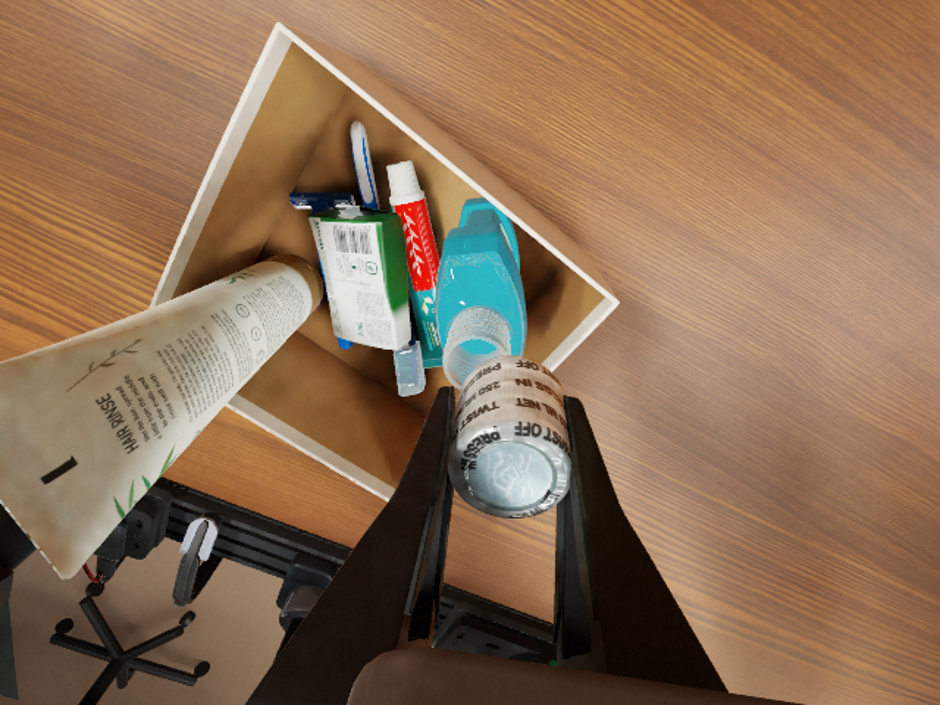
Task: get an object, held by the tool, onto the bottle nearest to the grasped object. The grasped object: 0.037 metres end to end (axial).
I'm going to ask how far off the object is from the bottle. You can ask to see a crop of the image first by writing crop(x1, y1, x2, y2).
crop(370, 310, 590, 530)
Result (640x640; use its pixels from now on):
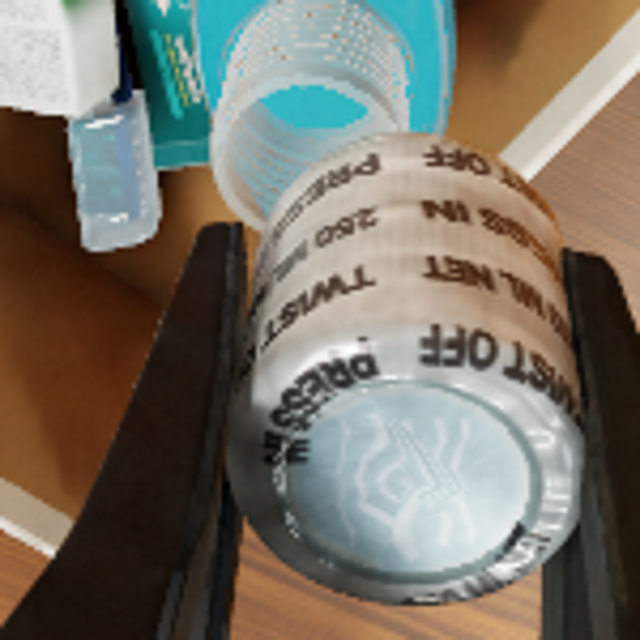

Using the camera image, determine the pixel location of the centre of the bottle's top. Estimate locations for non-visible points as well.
[307, 162]

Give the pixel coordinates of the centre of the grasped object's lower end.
[410, 250]

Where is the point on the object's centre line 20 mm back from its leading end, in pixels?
[407, 363]

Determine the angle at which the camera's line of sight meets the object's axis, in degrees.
33

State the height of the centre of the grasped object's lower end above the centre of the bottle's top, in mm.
16.9

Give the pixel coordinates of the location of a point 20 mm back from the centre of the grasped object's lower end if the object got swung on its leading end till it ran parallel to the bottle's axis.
[413, 362]

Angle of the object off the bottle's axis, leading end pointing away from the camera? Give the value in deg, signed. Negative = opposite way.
0

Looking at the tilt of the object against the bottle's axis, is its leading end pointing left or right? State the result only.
right

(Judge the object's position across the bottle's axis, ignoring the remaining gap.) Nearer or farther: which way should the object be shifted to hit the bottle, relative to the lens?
Nearer

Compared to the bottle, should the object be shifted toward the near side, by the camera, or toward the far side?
Toward the near side, 1.1 mm.
